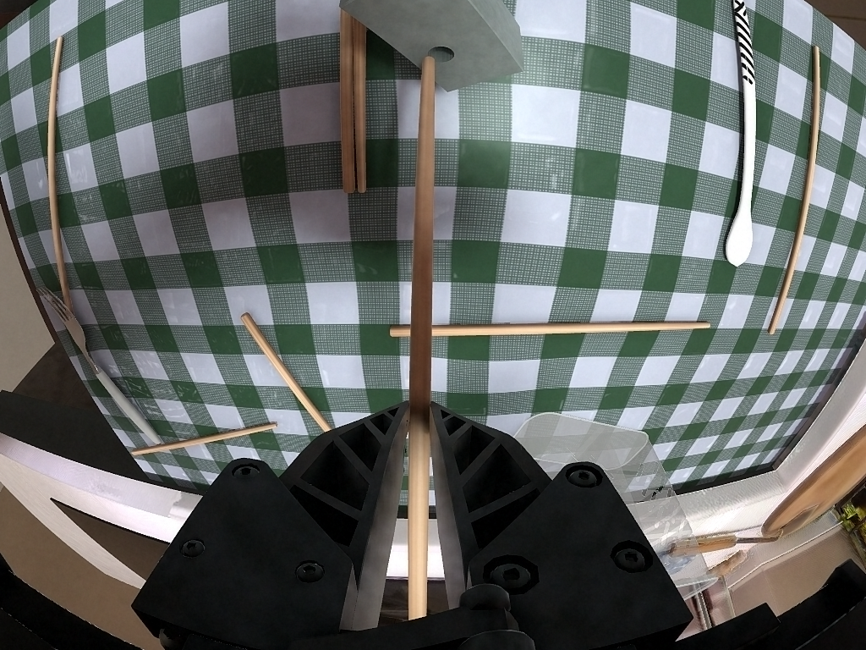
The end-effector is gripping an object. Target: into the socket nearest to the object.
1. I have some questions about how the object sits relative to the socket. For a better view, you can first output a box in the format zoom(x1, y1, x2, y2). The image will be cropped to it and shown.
zoom(370, 30, 470, 130)
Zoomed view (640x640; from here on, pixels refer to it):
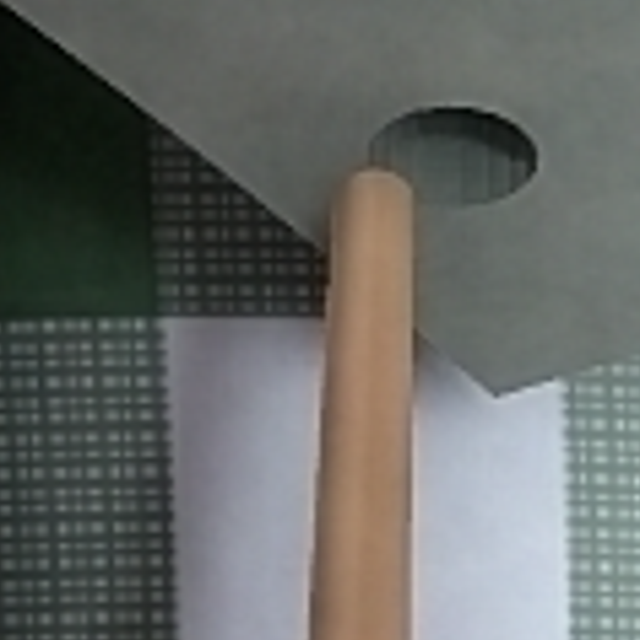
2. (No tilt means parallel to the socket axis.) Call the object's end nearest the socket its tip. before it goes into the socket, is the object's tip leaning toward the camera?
no
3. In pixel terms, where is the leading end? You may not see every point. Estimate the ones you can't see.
(374,183)
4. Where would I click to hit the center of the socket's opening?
(452,158)
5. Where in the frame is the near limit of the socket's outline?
(455,106)
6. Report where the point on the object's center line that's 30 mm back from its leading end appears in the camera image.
(360,608)
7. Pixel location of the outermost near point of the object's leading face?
(374,159)
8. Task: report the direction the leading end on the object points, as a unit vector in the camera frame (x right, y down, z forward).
[0.02, -1.00, 0.03]
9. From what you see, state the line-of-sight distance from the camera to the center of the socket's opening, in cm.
15.2 cm
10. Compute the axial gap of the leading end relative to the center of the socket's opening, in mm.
2.3 mm
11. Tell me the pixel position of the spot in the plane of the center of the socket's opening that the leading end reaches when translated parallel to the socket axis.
(375,154)
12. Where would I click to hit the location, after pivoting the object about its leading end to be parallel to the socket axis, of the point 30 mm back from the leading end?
(358,616)
